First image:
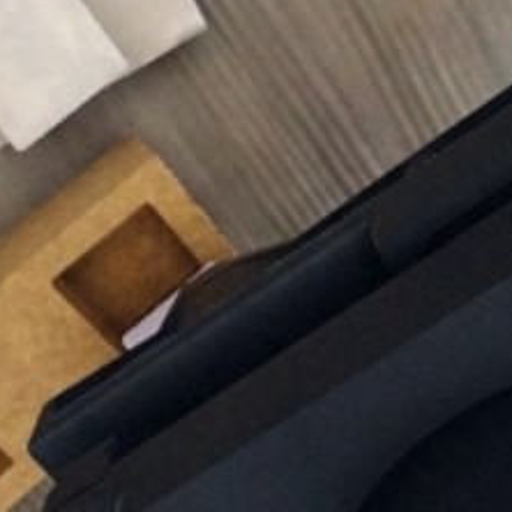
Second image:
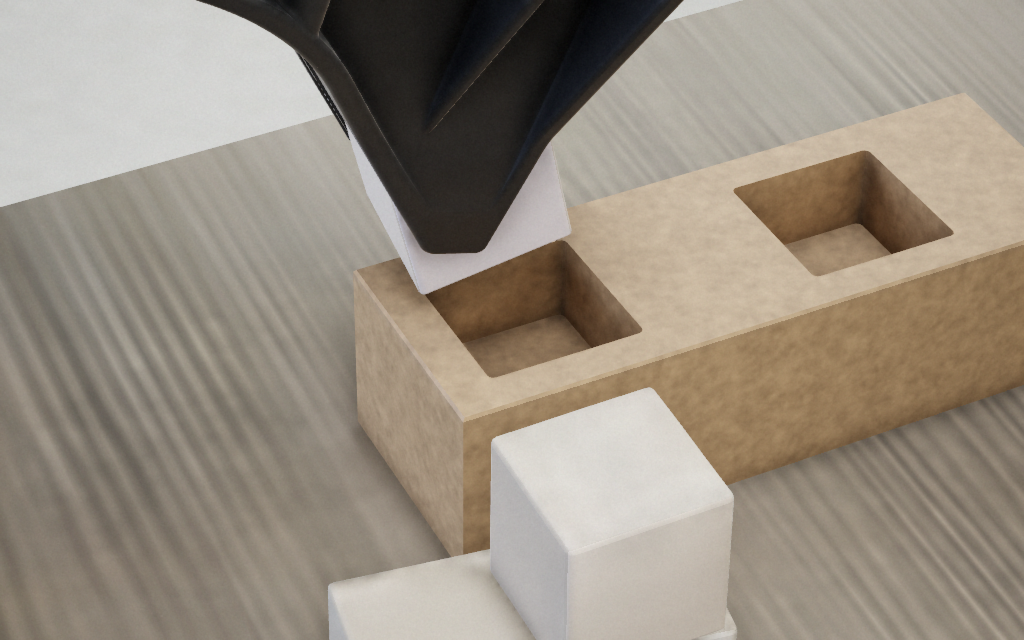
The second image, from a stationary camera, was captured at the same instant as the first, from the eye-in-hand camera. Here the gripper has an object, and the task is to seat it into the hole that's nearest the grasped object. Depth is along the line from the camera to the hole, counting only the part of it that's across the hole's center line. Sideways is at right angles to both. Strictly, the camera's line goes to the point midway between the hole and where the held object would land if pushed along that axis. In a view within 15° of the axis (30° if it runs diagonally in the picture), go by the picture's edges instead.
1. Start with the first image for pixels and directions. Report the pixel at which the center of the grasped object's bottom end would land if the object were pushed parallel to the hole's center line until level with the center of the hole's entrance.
(192,330)
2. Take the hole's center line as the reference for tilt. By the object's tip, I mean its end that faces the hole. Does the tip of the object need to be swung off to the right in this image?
Yes.
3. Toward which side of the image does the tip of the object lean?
Left
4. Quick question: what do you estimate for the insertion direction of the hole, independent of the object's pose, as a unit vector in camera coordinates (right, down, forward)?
[-0.33, -0.15, 0.93]
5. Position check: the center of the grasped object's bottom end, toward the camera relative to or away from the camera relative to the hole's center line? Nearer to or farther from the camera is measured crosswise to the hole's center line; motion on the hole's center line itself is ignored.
away
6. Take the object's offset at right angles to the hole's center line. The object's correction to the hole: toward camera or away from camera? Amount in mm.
Toward camera, 19.0 mm.
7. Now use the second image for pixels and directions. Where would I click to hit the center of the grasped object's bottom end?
(468,212)
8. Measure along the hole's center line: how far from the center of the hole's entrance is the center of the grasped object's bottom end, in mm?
8.4 mm
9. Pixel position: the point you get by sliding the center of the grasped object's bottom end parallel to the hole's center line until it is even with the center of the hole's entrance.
(468,249)
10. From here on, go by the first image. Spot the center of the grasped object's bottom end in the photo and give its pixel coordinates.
(200,343)
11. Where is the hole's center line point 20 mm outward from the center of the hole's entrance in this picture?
(153,313)
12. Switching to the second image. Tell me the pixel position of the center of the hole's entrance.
(529,306)
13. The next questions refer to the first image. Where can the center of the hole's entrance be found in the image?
(137,283)
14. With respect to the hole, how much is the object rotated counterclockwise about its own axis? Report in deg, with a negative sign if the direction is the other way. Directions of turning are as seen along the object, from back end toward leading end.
-6
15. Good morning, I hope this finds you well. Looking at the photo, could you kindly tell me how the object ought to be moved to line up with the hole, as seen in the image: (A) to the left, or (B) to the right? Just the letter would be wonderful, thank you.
A
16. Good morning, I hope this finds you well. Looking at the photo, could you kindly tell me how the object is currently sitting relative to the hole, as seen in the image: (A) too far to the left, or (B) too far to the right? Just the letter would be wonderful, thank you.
B
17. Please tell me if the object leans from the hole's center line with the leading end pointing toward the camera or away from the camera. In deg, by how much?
8 degrees away
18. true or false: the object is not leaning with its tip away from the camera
false
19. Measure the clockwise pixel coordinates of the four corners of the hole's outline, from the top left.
(49,281), (148,199), (219,284), (127,365)
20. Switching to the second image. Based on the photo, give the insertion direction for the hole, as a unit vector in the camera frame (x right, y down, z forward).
[-0.01, 0.78, 0.63]
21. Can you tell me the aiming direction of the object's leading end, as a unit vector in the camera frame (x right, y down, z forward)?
[0.17, 0.63, 0.76]
